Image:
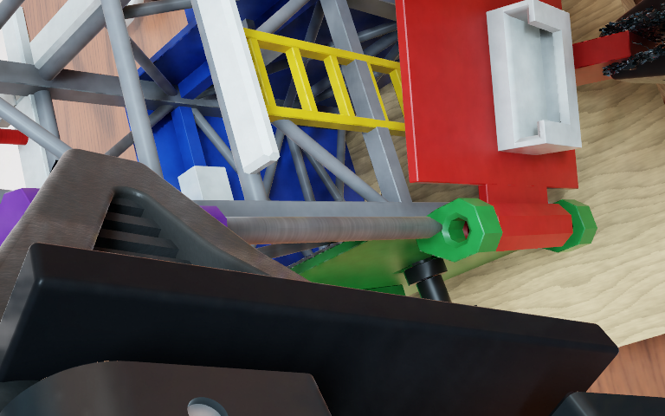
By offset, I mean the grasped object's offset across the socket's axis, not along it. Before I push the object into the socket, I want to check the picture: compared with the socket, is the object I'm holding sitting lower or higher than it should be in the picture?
higher
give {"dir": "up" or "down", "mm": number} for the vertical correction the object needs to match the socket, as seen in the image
{"dir": "down", "mm": 1}
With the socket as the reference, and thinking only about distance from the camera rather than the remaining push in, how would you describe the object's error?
Further from the camera than the target
